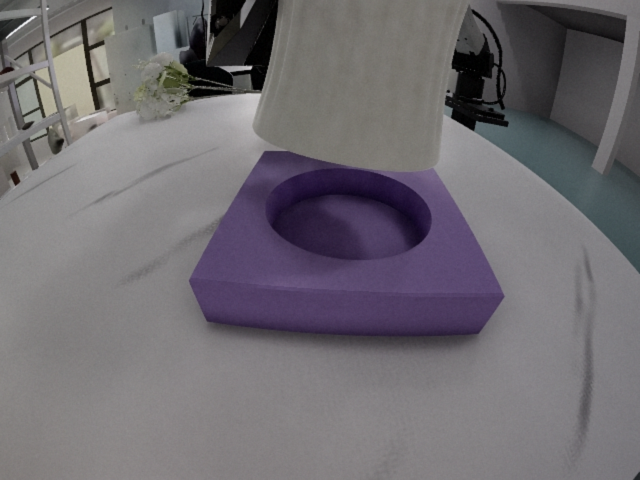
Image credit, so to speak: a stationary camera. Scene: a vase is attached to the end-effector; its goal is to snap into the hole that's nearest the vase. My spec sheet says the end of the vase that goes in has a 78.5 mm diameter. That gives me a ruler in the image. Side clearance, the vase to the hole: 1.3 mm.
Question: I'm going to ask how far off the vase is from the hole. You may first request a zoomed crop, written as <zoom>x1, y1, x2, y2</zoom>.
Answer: <zoom>140, 0, 500, 360</zoom>
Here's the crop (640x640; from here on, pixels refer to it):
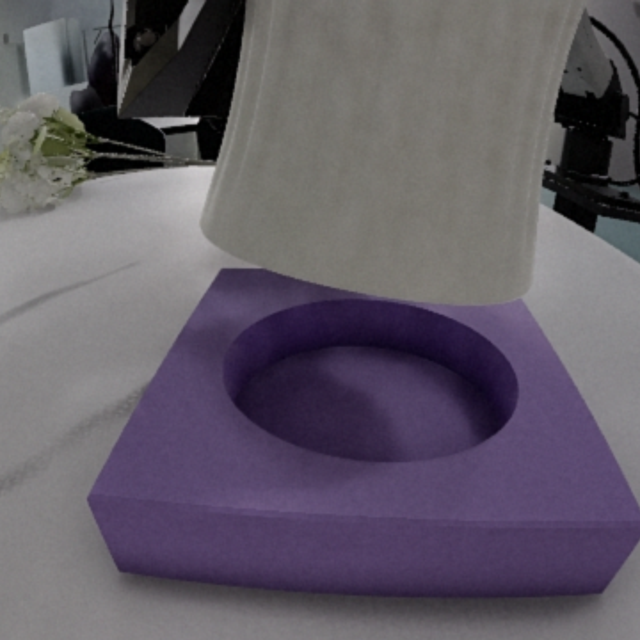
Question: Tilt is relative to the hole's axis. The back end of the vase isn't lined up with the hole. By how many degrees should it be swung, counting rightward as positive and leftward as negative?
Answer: -6°
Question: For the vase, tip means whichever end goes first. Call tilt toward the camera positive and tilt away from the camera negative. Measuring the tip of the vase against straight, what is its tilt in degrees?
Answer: +3°
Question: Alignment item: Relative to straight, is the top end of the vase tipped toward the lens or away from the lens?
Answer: The top end is tipped 3° away from the lens.
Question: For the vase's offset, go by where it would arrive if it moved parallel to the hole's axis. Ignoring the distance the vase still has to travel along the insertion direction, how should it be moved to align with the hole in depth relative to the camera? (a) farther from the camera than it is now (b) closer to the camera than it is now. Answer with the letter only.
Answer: a
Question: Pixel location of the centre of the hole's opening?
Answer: x=372, y=360
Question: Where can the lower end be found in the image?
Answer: x=368, y=239
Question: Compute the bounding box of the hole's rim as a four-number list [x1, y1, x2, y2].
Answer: [222, 299, 518, 462]
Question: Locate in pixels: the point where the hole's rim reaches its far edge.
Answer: x=375, y=300
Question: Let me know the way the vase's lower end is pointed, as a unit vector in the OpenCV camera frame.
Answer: [-0.14, 0.80, 0.59]
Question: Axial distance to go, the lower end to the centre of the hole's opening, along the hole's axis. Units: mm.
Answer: 34.8 mm
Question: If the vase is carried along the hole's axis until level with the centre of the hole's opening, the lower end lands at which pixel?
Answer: x=359, y=363
